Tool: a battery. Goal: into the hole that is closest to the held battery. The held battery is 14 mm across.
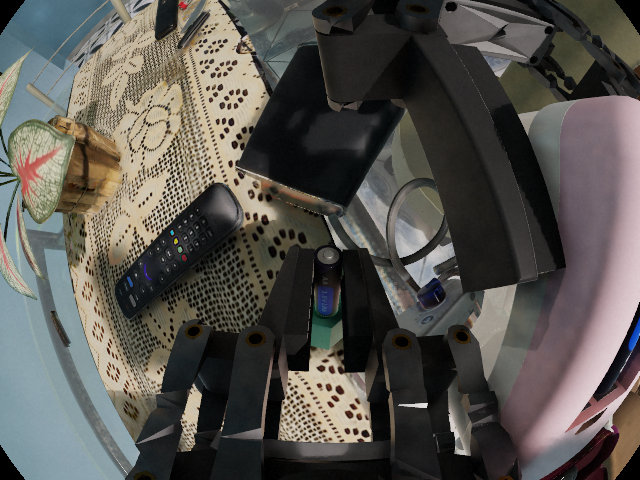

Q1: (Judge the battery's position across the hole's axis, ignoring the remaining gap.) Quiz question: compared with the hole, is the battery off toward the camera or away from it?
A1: Toward it
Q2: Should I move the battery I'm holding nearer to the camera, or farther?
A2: I should move it farther.
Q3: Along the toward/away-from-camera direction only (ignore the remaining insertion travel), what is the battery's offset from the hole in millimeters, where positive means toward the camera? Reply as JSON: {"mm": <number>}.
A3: {"mm": 2}
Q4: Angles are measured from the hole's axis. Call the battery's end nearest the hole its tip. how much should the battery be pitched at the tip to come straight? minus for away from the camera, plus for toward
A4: +6°
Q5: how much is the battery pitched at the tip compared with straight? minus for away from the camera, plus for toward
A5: -6°
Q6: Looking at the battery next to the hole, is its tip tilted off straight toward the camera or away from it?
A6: Its tip is tilted off away from the camera.
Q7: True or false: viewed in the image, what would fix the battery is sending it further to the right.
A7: False
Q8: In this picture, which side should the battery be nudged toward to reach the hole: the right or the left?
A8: It should be nudged toward the left.
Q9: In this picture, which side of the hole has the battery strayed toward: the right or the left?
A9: It has strayed toward the right.
